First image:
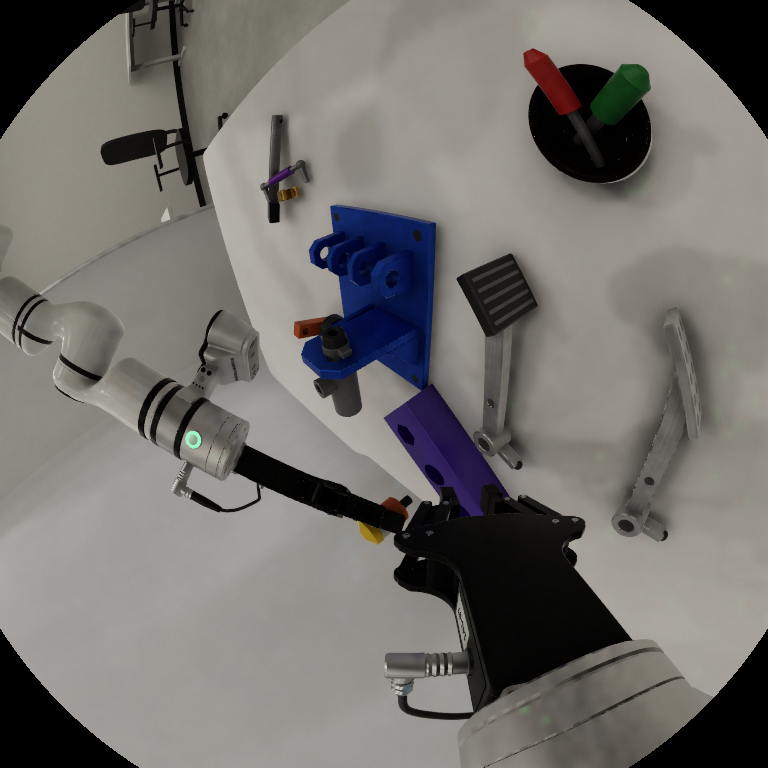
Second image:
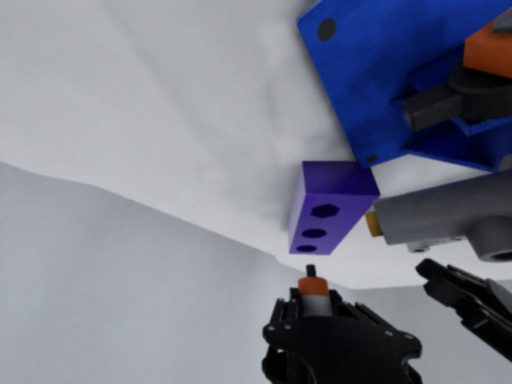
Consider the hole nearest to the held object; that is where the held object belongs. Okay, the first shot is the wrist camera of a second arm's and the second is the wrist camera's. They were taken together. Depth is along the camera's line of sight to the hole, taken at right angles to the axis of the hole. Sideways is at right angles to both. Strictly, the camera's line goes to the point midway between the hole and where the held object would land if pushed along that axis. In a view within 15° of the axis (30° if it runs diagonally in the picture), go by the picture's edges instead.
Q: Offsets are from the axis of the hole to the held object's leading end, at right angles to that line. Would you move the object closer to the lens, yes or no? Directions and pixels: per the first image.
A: Yes
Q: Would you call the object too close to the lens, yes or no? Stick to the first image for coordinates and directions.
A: No
